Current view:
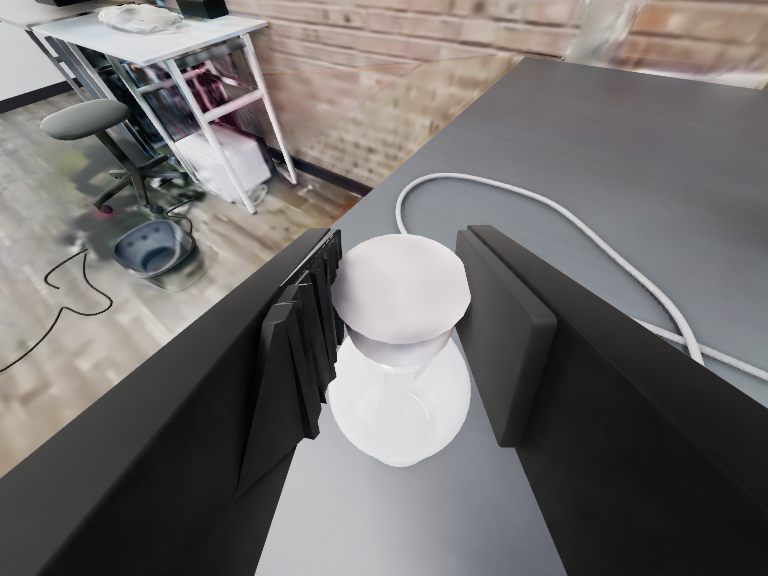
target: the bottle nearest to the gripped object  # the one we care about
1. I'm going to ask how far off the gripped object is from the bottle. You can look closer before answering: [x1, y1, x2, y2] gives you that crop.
[320, 280, 480, 440]
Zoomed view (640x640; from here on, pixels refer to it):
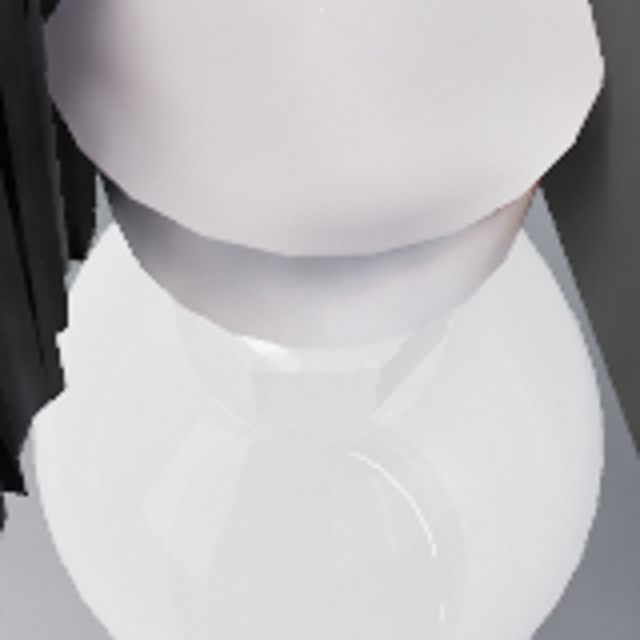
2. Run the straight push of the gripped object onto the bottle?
Not yet. Tilt the gripped object's top 4° closer to the camera, pivoting on its bottom. Then push it straight on.
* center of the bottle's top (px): (311,226)
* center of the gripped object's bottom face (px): (316,143)
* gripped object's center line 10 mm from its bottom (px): (318,63)
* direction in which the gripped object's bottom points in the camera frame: [0.03, 0.62, 0.79]
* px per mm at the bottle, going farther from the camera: 10.8
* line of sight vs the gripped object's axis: 32°
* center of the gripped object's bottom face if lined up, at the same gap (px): (310,139)
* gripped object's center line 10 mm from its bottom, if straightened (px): (316,71)
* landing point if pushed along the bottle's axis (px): (317,230)
